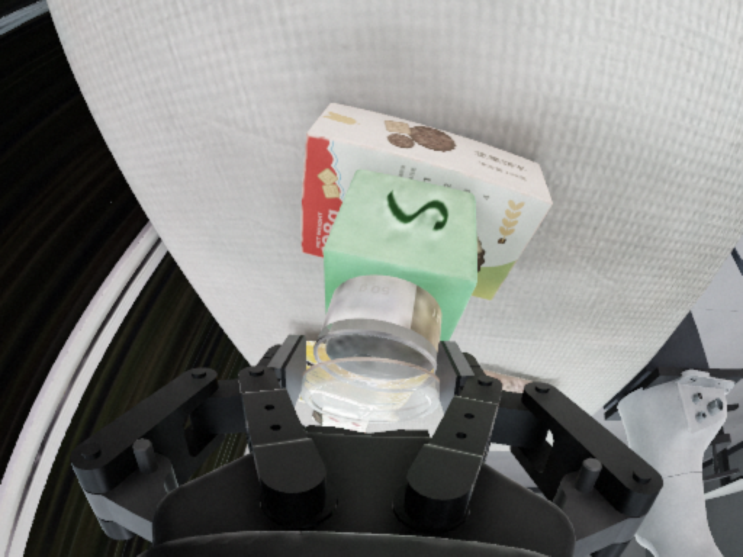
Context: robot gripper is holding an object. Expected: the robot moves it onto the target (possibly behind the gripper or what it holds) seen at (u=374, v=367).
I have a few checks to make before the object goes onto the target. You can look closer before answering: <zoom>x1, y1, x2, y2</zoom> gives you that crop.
<zoom>260, 260, 480, 480</zoom>
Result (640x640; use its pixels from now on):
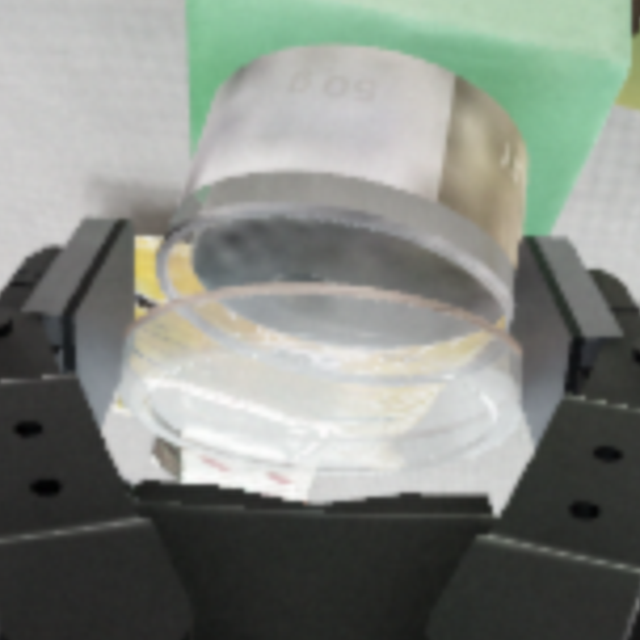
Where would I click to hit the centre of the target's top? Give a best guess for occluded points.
[332, 312]
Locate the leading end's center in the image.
[323, 373]
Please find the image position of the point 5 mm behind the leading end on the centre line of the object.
[321, 403]
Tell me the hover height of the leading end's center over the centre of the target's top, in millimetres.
10.7 mm
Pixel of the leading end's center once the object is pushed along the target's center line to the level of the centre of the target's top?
[336, 313]
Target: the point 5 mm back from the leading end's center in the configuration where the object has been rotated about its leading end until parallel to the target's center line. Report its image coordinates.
[317, 402]
